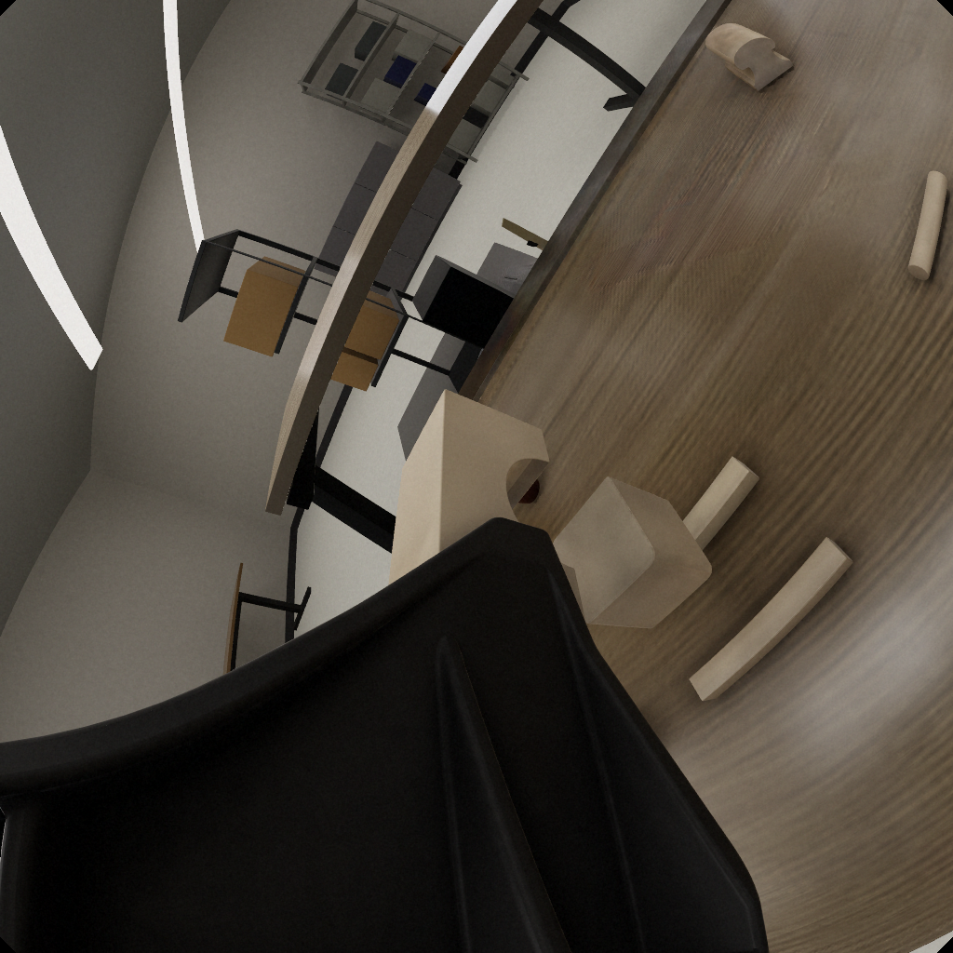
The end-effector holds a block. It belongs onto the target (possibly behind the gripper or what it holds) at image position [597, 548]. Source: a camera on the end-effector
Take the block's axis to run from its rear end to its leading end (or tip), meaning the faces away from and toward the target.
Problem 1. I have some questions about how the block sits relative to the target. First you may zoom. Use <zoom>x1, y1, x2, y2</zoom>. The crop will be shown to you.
<zoom>310, 330, 720, 740</zoom>
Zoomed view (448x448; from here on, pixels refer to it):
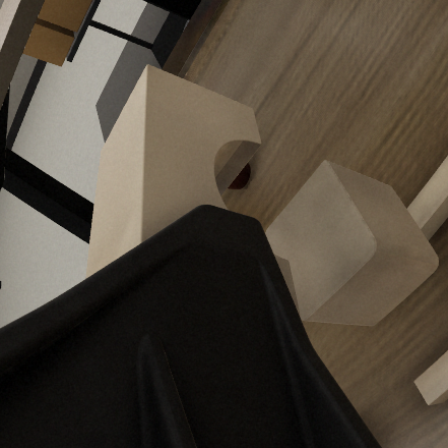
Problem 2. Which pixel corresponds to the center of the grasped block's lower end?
(237, 240)
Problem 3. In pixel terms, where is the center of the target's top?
(314, 239)
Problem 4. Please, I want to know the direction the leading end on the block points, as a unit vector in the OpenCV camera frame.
[0.89, 0.32, 0.33]
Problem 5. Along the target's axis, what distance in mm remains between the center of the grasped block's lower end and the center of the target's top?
23 mm
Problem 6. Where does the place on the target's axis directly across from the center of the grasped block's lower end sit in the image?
(242, 221)
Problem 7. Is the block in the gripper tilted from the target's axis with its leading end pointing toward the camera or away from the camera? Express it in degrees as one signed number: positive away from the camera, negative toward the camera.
-9
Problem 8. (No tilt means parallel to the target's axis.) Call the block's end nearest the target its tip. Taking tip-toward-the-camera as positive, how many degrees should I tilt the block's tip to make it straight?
-9 degrees
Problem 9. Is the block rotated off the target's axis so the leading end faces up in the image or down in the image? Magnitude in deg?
Down, 4°
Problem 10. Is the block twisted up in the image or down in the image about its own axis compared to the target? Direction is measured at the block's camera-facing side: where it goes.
Down
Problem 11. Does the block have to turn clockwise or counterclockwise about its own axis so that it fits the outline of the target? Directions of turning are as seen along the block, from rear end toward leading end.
Counterclockwise
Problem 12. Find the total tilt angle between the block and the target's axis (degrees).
9°
